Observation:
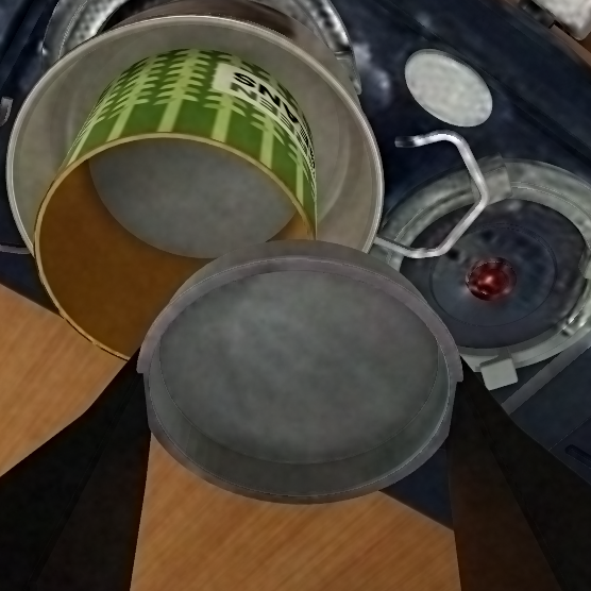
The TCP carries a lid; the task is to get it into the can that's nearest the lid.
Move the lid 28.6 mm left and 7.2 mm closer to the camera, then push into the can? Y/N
Yes. It's already straight, so go ahead.

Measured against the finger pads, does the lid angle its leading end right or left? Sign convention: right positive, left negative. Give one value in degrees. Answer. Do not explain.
0

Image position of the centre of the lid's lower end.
(297, 357)

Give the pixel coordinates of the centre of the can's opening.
(175, 262)

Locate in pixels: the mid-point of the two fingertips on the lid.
(303, 375)

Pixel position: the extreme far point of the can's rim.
(166, 366)

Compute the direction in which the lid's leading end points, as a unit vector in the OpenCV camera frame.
[0.04, -0.51, 0.86]

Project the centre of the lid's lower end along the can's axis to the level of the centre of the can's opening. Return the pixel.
(299, 305)
